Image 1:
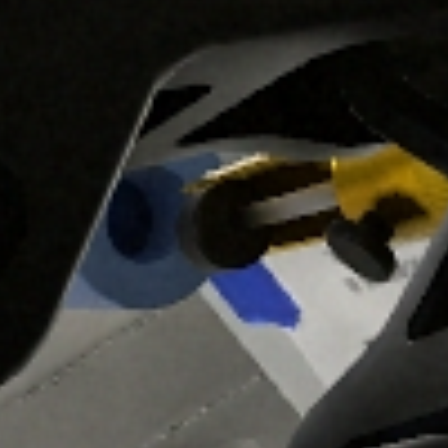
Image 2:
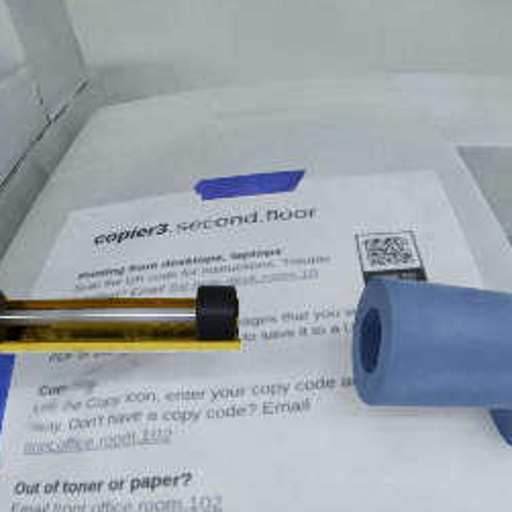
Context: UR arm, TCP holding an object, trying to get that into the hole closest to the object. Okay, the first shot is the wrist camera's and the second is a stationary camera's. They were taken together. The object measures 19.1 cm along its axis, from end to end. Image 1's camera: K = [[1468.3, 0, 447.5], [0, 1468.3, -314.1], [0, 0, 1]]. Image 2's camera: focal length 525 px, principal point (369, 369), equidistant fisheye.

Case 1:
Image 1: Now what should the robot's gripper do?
Tilt the object's tail end 3 degrees down in the image, pivoting on its leading end. Move the object 3.6 mm up in the image. Then push it straight in.
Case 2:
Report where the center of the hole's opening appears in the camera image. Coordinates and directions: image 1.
(151, 213)
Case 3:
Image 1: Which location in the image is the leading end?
(217, 223)
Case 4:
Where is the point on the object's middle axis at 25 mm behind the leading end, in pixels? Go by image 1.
(271, 208)
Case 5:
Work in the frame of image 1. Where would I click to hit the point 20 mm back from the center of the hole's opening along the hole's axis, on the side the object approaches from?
(184, 207)
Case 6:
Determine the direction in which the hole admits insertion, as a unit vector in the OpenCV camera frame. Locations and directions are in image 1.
[-0.48, 0.34, 0.81]
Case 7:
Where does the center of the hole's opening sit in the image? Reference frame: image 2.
(369, 340)
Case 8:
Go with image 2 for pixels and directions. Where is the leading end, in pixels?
(240, 318)
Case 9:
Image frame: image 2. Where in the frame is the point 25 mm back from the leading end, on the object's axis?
(146, 318)
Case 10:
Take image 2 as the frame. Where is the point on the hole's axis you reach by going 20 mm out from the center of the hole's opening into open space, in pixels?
(298, 336)
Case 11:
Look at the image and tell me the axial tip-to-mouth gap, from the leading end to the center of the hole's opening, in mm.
35.8
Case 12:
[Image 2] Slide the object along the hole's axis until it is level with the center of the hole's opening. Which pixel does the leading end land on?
(369, 328)
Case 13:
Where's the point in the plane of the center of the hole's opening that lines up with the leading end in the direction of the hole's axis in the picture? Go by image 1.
(155, 231)
